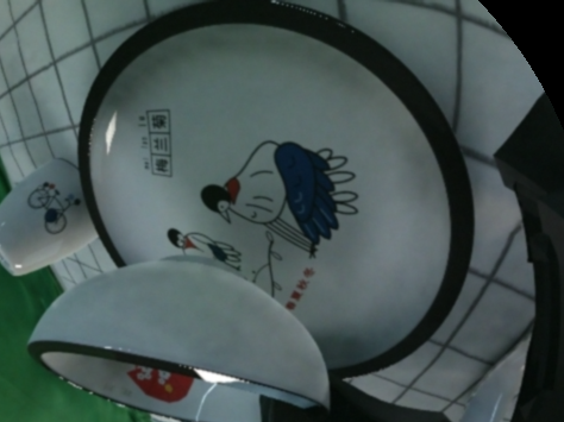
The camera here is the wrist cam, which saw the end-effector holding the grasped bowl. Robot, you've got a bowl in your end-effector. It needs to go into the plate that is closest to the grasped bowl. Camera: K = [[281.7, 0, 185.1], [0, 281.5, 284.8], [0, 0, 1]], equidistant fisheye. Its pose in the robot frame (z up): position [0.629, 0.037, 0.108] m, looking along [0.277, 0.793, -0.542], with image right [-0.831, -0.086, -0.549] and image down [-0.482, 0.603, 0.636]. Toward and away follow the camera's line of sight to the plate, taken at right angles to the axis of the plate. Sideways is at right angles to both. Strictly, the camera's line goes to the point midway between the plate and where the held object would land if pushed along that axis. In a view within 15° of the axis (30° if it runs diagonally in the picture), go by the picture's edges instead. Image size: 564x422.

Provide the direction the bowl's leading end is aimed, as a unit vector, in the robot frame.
[0.36, -0.09, -0.93]
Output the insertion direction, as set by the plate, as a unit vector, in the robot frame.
[0.00, 0.00, -1.00]
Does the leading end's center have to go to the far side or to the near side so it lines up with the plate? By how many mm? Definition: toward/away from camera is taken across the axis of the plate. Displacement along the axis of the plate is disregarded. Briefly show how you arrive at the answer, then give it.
Leading end at [198, 289], plate at [226, 248]
Gap along the axis ≈ 13.3 mm
Pushed straight in, it lands at [213, 271]
Its miss has a component of 25.9 px to the far side
Scale that way ≈ 1.45 px/mm
Offset = 25.9 / 1.45 = 17.9 mm
Answer: near side, 17.9 mm
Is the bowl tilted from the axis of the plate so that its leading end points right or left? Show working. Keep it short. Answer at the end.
Leading end at [198, 289]
50 mm back along its center line: [172, 399]
If it were straight, that would be at [127, 376]
The difference has a component of 49.5 px right
At about 2.67 px/mm, that's 49.5 / 2.67 = 18.5 mm
Its tail end leans asin(18.5 / 50) = 22° that way, so its leading end points left
Answer: left
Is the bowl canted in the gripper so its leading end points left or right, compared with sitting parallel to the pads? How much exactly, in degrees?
right, 12°
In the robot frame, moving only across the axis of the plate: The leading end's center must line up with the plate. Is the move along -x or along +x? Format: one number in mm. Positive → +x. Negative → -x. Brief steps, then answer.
Move right ≈ -2.1 mm, along [-0.96, 0.29, 0.00]
Move to the far side ≈ -17.8 mm, along [0.29, 0.96, 0.00]
x: -2.1 × -0.96 + -17.8 × 0.29 = -3.1 mm
Answer: -3.1
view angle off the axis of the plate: 46°
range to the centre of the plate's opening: 12.1 cm
